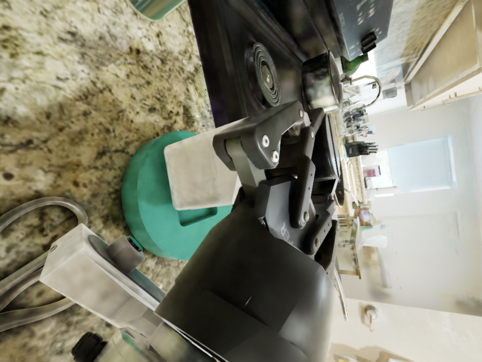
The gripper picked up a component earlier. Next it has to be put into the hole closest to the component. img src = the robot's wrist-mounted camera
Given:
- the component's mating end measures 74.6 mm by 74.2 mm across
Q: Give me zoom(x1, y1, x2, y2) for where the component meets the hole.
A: zoom(120, 40, 400, 320)
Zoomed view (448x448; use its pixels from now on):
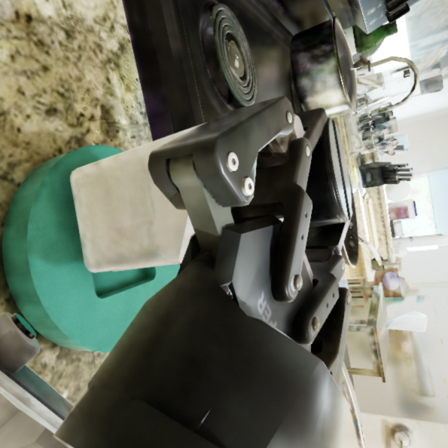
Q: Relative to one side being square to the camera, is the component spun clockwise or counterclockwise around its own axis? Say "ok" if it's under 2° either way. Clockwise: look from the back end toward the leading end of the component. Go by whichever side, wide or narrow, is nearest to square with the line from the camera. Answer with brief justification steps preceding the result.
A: Across its leading end, its midline runs from (105, 173) to (120, 264)
Square to the camera, that would run from (102, 173) to (123, 263)
So it's rolled about 5° clockwise
Answer: clockwise
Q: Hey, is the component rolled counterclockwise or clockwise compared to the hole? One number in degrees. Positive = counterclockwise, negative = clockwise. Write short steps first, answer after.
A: Across its leading end, its midline runs from (105, 173) to (120, 264)
Matched to the hole, that would run from (104, 173) to (121, 264)
So it's rolled about 1° clockwise
Answer: -1
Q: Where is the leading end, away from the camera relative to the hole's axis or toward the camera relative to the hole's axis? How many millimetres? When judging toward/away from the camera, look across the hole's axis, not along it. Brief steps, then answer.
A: Leading end at (112, 218), hole at (122, 245)
Gap along the axis ≈ 12.6 mm
Pushed straight in, it lands at (101, 221)
Its miss has a component of 16.8 px toward the camera
Scale that way ≈ 0.88 px/mm
Offset = 16.8 / 0.88 = 19.1 mm
Answer: 19.1 mm toward
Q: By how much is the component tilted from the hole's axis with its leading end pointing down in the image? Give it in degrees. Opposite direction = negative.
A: +1
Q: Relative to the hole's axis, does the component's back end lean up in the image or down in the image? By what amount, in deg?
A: 1° up
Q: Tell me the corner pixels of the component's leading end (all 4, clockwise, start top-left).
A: (67, 171), (135, 175), (149, 257), (84, 273)
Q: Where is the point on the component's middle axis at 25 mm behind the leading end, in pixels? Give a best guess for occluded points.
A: (137, 213)
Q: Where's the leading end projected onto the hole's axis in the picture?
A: (133, 243)
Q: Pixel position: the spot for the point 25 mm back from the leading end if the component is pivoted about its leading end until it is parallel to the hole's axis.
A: (137, 214)
